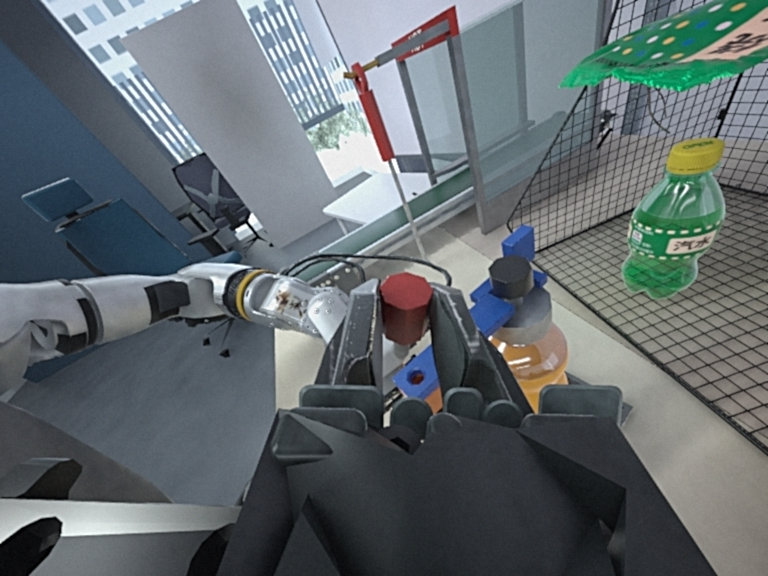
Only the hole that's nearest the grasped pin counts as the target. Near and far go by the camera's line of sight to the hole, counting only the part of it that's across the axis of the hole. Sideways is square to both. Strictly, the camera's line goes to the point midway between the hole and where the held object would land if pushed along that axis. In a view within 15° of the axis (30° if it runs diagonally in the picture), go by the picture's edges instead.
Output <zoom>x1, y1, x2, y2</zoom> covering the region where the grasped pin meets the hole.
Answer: <zoom>340, 280, 480, 420</zoom>
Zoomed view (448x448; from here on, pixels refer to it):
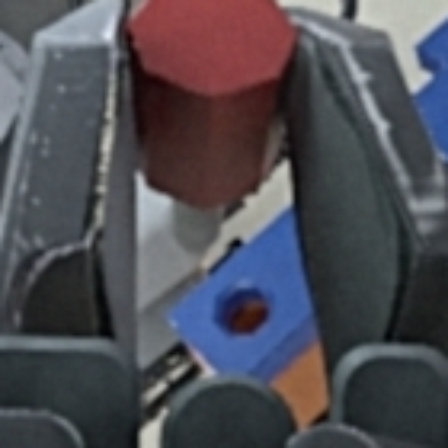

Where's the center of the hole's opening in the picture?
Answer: (243, 307)

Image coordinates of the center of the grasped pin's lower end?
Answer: (194, 243)

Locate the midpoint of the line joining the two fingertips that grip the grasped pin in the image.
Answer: (203, 23)

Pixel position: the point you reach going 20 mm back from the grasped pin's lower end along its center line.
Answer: (202, 156)

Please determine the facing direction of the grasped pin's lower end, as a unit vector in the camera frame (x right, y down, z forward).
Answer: [0.00, 0.71, 0.70]

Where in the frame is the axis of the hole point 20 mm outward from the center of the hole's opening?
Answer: (202, 238)

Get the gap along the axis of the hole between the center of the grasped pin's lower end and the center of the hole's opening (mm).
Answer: 24.4

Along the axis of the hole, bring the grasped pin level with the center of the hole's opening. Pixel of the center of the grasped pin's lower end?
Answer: (246, 328)

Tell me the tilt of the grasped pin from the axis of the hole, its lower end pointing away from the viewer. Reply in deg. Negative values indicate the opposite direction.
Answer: 12

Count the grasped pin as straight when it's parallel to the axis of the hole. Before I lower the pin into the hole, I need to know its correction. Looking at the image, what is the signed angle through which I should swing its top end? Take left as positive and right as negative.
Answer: 19°

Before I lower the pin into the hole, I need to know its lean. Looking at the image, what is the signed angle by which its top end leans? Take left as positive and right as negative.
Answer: -19°

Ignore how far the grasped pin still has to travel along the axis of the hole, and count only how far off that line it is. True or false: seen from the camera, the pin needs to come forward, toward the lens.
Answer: False
